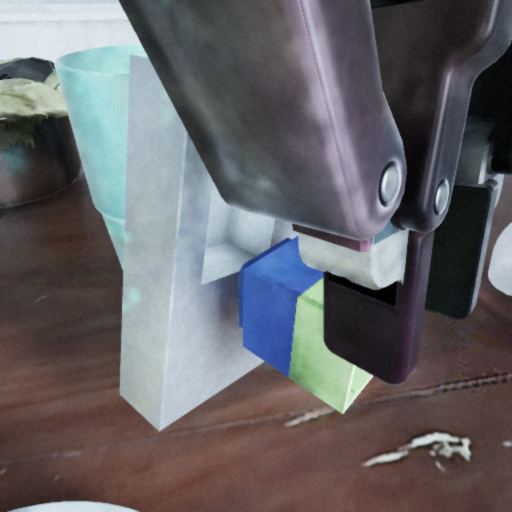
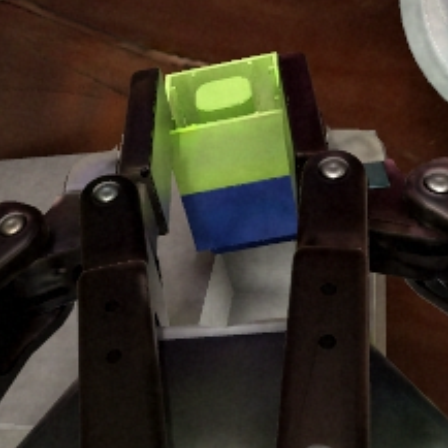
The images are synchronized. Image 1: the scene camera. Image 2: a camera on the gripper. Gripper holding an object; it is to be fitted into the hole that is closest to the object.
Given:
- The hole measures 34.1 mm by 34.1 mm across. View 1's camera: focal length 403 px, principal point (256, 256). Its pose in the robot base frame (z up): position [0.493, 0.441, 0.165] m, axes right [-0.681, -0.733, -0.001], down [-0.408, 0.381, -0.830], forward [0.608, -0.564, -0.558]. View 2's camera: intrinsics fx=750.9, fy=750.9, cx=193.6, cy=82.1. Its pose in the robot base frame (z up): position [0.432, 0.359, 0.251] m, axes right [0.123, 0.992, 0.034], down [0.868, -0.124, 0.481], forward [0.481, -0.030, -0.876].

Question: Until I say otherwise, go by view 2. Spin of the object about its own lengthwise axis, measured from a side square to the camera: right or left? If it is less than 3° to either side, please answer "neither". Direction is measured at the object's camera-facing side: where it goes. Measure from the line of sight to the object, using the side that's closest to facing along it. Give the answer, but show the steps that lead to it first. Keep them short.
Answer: Across its leading end, its midline runs from (208, 225) to (299, 209)
Square to the camera, that would run from (208, 228) to (298, 206)
So it's rolled about 5° left
So: Left
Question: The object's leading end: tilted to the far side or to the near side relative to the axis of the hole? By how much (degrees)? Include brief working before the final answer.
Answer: If it were straight, the object would be seen about 51° from end-on
It's seen about 51° from end-on
Its tail end leans 51 - 51 = 0°
So: 0°
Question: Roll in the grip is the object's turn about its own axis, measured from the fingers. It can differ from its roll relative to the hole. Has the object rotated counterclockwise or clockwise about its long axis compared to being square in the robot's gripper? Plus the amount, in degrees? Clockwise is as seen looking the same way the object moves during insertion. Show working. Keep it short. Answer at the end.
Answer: Across its leading end, its midline runs from (208, 225) to (299, 209)
Square in the fingers, that would run from (208, 224) to (299, 209)
So it's rolled about 2° counterclockwise
So: 2° counterclockwise
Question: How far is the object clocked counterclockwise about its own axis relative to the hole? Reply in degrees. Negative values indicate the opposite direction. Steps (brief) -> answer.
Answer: Across its leading end, its midline runs from (208, 225) to (299, 209)
Matched to the hole, that would run from (209, 219) to (299, 215)
So it's rolled about 12° counterclockwise
So: 12
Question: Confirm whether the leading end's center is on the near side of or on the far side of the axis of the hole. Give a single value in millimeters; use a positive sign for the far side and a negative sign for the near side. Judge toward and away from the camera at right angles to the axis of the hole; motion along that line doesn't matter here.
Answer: 19.2
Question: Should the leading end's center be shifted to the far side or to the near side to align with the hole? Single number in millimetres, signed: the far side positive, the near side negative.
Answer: -19.2
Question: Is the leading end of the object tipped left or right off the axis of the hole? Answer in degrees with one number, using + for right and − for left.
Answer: -1
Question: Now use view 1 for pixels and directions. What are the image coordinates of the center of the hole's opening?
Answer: (244, 225)
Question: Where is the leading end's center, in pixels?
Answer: (264, 282)
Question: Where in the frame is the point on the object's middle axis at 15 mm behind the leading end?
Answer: (300, 301)
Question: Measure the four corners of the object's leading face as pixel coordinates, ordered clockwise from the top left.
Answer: (237, 266), (290, 234), (285, 294), (237, 330)
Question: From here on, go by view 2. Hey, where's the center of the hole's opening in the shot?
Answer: (267, 286)
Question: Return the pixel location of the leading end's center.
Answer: (253, 217)
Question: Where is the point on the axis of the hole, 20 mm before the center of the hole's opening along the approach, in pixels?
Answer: (253, 231)
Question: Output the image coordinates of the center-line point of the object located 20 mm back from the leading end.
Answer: (239, 161)
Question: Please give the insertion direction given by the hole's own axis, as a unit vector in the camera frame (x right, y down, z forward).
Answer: [0.24, 0.85, 0.47]
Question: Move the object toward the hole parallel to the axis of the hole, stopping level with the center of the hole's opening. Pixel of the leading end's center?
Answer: (259, 239)
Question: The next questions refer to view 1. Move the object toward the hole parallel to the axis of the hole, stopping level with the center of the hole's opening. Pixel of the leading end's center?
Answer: (245, 272)
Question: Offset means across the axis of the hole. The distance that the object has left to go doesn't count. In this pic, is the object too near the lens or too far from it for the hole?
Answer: Too far
